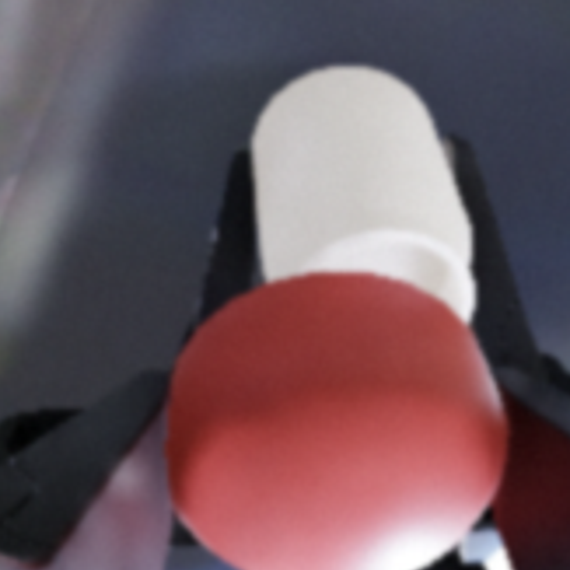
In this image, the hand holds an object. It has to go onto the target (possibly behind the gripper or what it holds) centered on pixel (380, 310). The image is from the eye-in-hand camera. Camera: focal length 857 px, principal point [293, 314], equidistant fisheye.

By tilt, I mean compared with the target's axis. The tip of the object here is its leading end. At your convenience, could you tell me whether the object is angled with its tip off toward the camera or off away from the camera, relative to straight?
Away

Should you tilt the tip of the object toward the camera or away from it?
toward

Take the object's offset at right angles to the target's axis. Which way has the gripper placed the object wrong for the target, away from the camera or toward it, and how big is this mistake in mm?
Toward the camera, 16.9 mm.

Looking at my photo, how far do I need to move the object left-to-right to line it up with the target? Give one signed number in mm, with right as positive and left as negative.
+9.9 mm
